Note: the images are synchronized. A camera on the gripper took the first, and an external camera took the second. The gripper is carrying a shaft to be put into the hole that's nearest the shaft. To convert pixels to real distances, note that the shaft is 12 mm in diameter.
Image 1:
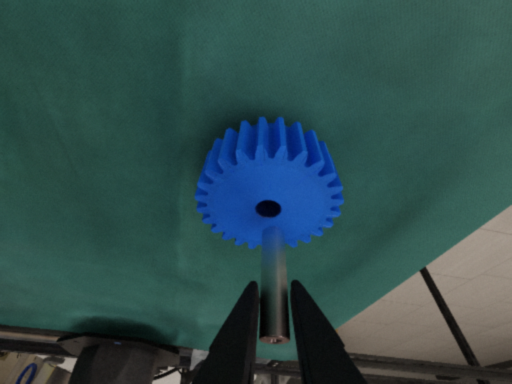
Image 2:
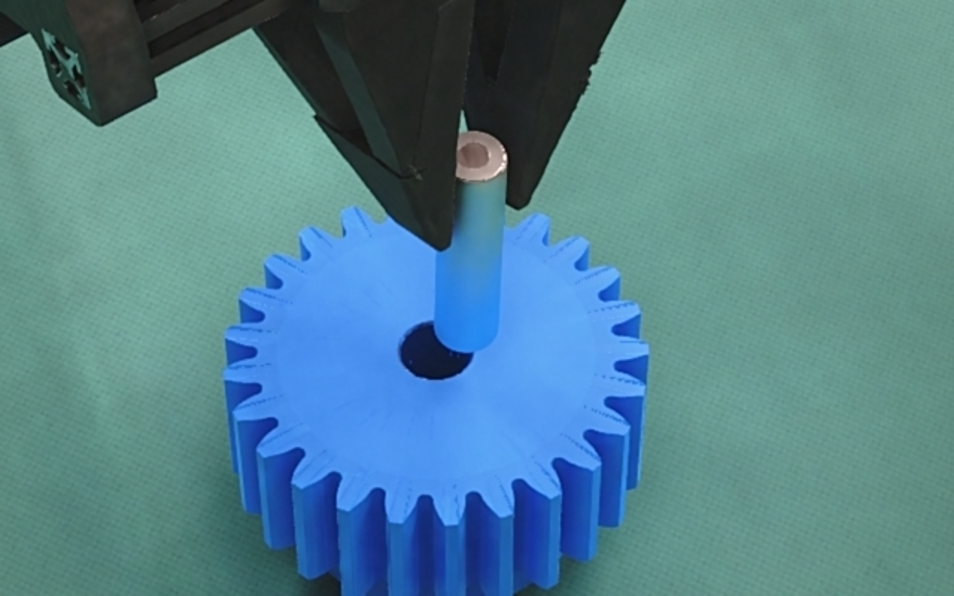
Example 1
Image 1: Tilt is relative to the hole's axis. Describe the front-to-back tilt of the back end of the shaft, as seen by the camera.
Leaning away from the camera

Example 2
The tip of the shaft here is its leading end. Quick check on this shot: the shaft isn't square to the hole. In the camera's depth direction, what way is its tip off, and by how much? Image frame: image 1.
Toward the camera, 3°

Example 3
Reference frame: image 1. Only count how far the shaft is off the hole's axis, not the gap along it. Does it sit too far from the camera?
Yes.

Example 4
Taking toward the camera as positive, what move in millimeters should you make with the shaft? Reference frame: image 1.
6.2 mm
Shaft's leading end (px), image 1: (273, 232)
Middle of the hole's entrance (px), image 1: (268, 209)
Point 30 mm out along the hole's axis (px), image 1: (268, 257)
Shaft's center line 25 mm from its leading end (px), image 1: (273, 277)
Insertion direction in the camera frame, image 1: [0.04, -0.68, 0.74]
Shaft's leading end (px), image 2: (466, 328)
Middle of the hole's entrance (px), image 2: (435, 350)
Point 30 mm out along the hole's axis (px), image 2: (434, 247)
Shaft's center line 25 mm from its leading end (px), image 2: (469, 245)
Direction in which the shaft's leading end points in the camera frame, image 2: [-0.03, 0.60, 0.80]
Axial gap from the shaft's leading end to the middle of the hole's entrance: 10.9 mm
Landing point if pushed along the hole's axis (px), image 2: (466, 364)
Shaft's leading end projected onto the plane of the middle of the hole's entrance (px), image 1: (272, 217)

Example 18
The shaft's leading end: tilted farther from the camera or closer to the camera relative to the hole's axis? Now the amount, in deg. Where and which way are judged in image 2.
3 deg farther

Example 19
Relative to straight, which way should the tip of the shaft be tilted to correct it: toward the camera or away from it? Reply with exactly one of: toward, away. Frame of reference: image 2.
toward
